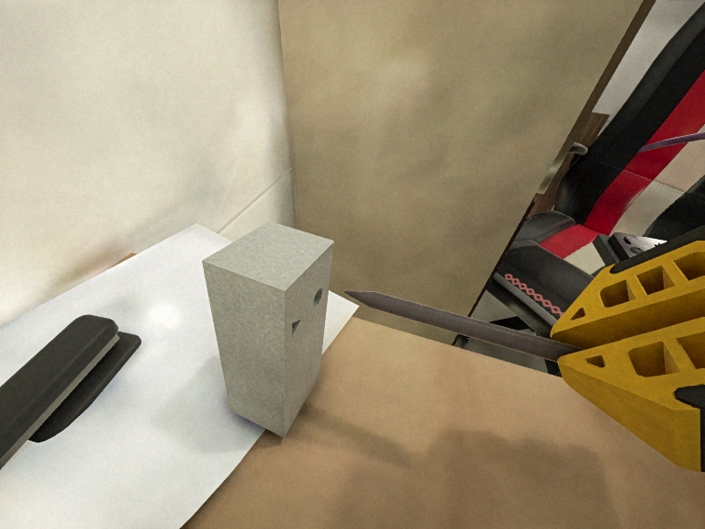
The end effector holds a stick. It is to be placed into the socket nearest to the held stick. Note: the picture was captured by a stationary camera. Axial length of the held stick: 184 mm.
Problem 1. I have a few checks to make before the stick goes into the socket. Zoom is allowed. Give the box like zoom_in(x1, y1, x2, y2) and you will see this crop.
zoom_in(300, 220, 420, 340)
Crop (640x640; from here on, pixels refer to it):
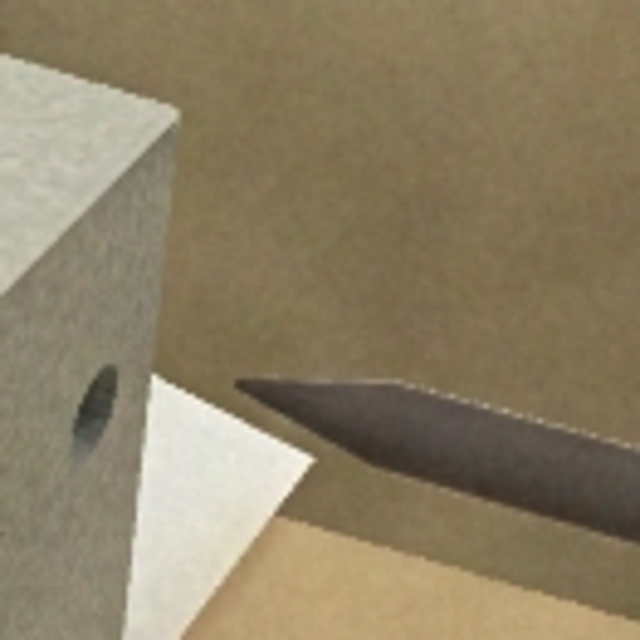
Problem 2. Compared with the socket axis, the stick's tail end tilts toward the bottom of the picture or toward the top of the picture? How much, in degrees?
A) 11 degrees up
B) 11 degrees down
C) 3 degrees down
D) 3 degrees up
D
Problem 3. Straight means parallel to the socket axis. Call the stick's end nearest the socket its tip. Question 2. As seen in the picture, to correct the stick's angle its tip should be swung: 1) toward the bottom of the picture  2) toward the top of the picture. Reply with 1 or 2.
2
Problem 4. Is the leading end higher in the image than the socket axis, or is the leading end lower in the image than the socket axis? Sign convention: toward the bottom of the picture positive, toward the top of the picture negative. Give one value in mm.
-7.1
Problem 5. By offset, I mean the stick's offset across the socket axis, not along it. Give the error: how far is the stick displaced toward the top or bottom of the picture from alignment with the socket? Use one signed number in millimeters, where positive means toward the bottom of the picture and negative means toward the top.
-7.1 mm
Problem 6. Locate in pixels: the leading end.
[234, 382]
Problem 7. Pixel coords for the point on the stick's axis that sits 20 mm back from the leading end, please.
[439, 440]
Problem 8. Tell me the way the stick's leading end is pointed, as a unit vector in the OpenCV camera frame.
[-0.94, -0.24, 0.26]
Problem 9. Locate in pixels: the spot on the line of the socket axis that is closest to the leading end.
[206, 454]
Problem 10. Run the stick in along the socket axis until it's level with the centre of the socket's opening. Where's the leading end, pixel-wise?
[124, 344]
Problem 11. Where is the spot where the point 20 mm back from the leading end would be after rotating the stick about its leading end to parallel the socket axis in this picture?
[437, 453]
